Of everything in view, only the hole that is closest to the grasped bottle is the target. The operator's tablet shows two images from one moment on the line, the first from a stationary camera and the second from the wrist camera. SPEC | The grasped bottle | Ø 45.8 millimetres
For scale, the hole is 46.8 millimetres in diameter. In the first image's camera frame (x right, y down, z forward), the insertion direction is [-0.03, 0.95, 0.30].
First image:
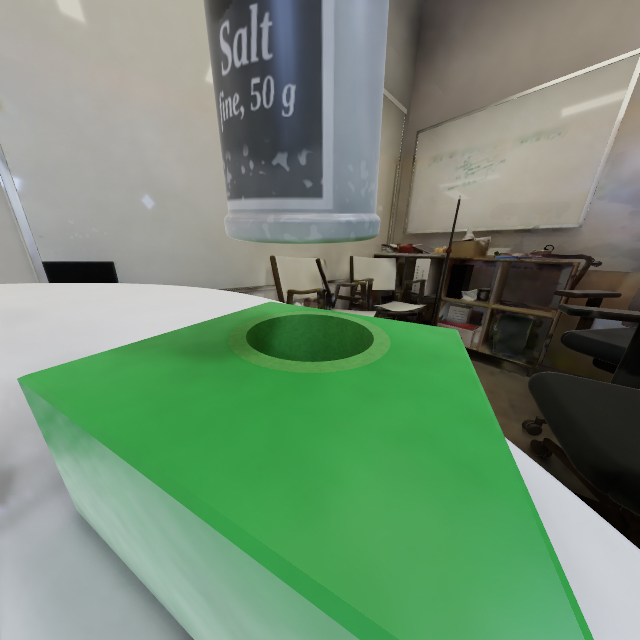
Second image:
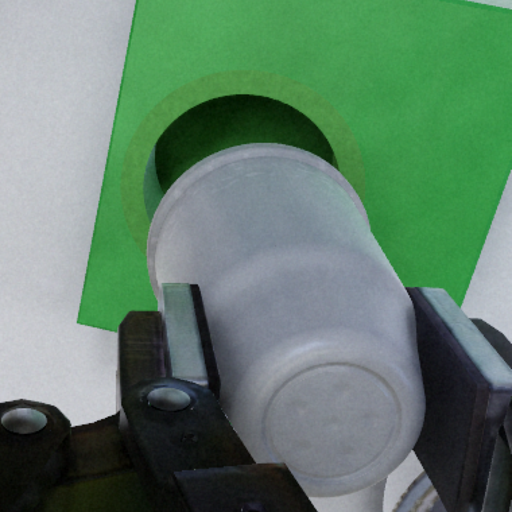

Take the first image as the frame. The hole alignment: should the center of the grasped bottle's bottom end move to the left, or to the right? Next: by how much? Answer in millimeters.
right, 2.7 mm

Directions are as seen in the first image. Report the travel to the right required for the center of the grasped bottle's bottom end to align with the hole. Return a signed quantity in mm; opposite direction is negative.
+2.7

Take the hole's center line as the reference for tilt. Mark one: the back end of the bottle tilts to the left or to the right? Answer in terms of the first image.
left

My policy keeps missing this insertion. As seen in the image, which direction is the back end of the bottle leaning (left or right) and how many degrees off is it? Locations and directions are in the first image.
Left, 2.1 degrees

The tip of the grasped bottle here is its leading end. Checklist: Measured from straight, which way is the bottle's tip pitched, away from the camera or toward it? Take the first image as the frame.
The tip is pitched 8.5° away from the camera.

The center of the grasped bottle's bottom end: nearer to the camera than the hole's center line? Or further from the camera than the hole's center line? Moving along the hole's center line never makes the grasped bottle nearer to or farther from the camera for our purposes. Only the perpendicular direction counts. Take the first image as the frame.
nearer

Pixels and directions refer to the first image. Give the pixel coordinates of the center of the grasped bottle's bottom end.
(304, 235)

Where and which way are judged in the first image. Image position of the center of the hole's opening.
(310, 331)

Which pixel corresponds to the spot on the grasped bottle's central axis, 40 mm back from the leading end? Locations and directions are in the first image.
(299, 52)

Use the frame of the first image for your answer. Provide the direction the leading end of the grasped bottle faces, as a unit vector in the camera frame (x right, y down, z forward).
[0.00, 0.90, 0.44]

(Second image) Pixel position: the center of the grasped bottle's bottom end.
(255, 248)

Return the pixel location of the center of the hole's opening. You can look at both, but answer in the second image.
(240, 191)

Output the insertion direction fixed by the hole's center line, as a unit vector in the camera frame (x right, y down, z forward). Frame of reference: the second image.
[0.17, -0.39, 0.91]

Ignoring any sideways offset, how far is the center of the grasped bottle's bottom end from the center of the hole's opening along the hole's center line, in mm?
33.8 mm

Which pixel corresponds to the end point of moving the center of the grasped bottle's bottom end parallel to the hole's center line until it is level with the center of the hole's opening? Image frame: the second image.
(256, 198)

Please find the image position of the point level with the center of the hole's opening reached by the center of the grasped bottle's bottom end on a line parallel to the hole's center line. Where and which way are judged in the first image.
(303, 334)
